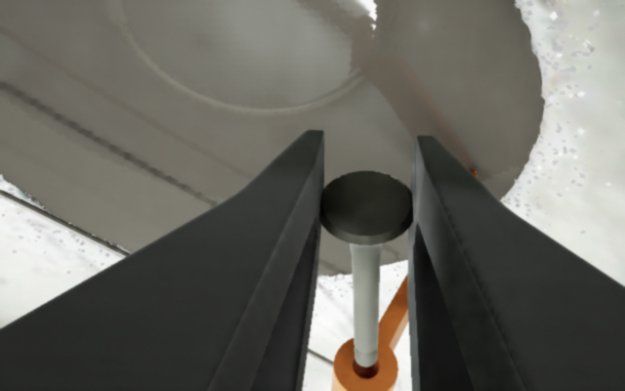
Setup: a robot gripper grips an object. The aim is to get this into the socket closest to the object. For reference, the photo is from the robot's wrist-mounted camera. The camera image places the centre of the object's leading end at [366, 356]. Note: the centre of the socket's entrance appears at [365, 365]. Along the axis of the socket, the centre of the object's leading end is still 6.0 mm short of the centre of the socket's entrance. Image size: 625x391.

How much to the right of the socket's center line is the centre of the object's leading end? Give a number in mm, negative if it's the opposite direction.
-0.3

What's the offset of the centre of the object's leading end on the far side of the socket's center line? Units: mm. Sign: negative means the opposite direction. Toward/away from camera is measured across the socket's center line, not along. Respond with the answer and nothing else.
-0.5

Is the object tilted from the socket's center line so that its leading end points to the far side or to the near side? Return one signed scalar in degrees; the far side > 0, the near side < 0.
-5

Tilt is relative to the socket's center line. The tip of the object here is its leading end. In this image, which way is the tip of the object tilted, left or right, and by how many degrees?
Right, 5 degrees

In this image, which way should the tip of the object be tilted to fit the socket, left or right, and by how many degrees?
Left, 5 degrees

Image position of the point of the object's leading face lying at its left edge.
[354, 354]

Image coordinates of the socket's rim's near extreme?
[363, 378]

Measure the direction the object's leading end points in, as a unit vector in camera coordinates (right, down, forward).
[0.06, 0.67, 0.74]

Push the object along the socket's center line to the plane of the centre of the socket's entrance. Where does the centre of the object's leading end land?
[364, 367]
